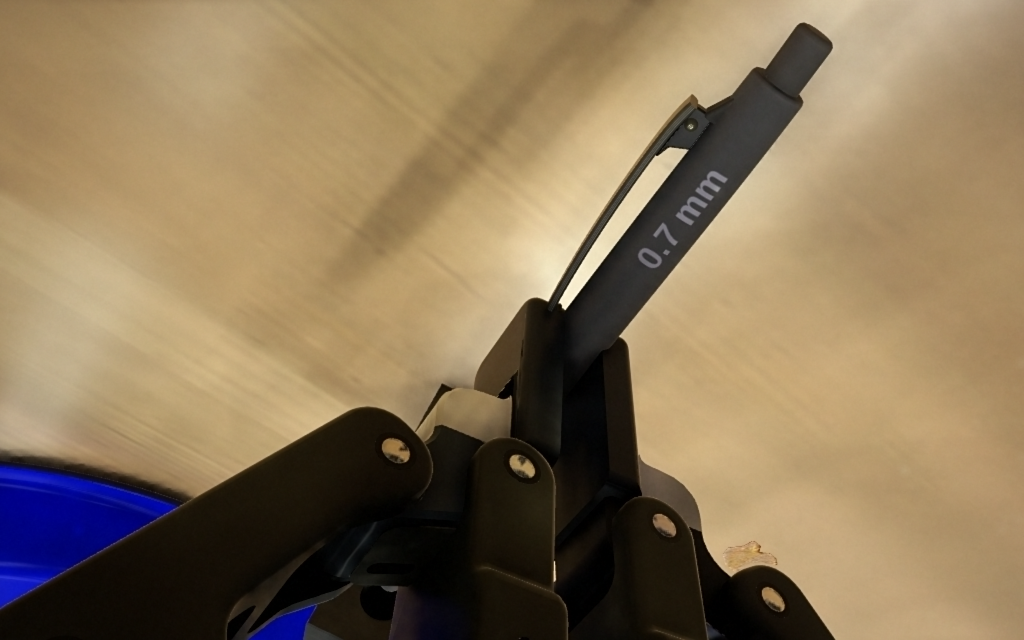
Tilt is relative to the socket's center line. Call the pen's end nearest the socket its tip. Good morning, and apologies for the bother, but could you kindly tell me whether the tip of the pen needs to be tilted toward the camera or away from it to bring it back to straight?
Away
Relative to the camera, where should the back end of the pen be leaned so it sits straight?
Toward the camera
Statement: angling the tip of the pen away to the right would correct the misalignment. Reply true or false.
true
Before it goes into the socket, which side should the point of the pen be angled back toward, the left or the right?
It should be angled back toward the right.
